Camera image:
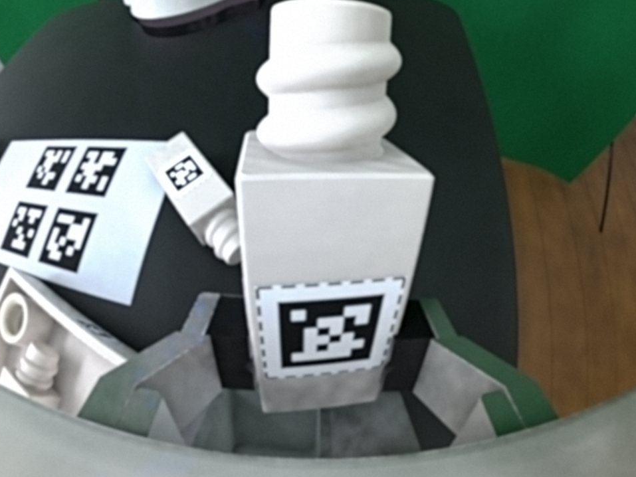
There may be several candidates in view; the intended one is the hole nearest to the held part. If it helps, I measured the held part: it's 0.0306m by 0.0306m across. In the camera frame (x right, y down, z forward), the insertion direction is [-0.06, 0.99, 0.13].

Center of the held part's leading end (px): (312, 365)
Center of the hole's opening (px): (267, 419)
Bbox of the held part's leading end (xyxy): [259, 324, 376, 414]
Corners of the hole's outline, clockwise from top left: (228, 385), (319, 393), (320, 461), (202, 448)
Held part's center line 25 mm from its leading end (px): (316, 303)
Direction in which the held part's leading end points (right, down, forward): [-0.05, 0.88, 0.47]
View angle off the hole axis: 47°
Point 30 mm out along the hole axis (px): (265, 339)
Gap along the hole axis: 20.9 mm
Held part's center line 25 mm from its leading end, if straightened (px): (317, 285)
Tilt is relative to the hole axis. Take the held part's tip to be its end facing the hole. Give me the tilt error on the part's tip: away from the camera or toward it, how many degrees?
Away from the camera, 20°
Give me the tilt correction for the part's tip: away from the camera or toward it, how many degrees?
Toward the camera, 20°
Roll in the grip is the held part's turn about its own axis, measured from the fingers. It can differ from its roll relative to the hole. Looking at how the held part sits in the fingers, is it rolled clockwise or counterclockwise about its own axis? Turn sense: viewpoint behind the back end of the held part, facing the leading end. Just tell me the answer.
Counterclockwise
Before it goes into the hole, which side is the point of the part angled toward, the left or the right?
It's angled toward the right.
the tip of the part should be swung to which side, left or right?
left
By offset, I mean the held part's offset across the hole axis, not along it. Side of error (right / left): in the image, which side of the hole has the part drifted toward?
Right
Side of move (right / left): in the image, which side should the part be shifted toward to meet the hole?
Left
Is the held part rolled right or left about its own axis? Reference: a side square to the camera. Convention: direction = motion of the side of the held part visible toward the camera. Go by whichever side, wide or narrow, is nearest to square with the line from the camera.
Right
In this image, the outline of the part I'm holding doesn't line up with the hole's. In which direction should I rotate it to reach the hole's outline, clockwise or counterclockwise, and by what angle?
Clockwise, 10°.
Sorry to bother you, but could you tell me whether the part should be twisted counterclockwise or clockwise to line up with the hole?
Clockwise
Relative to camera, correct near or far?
Near
